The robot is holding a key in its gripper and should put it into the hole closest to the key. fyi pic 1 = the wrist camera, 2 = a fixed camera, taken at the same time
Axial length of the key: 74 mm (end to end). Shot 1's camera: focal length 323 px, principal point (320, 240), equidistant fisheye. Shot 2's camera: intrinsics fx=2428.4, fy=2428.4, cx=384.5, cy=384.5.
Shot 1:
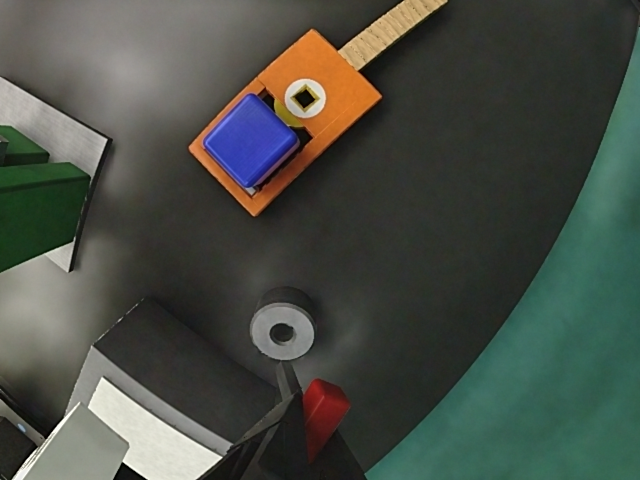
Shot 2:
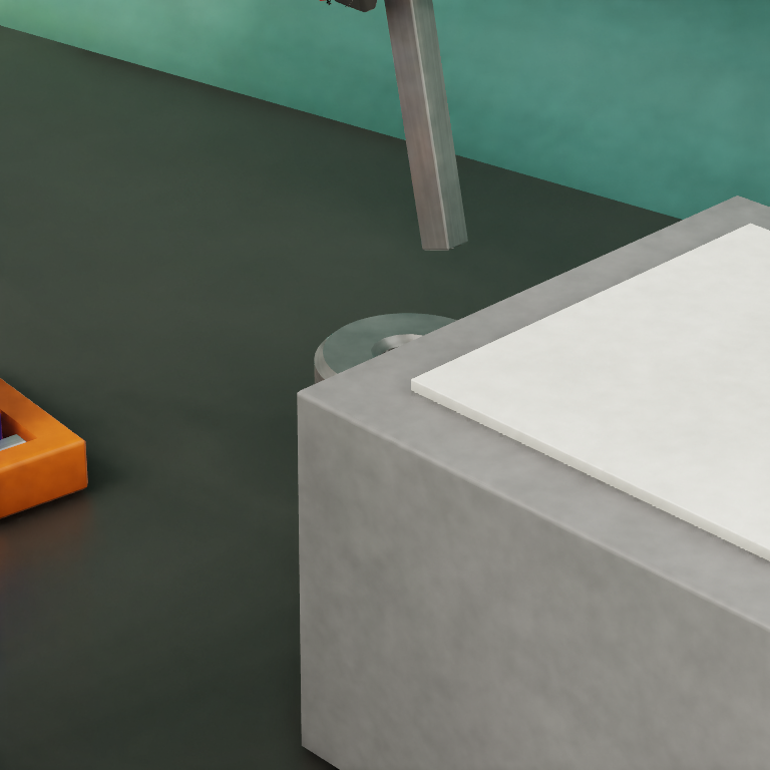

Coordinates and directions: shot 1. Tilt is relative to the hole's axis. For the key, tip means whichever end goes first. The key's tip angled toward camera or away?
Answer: away

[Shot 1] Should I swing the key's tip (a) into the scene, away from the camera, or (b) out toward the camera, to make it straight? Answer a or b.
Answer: b

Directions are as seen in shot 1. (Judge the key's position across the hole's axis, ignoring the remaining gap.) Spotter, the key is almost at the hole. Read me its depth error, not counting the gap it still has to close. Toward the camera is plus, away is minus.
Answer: -7.3 mm

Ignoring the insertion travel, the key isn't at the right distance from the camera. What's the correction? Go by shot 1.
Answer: Bring it closer to the camera.

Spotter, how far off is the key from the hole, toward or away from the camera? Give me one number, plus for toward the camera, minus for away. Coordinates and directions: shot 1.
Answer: -7.3 mm

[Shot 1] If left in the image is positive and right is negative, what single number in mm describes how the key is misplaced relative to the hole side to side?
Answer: -3.4 mm

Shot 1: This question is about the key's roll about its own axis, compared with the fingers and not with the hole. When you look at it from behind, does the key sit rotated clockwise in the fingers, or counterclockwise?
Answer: counterclockwise

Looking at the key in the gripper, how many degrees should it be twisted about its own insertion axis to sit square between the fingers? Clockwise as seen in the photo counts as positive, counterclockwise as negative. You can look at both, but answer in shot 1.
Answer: 18°

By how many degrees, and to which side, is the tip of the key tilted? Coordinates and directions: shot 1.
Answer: 10° to the left

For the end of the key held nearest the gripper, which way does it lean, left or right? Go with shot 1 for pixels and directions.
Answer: right

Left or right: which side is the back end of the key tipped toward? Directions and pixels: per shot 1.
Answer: Right
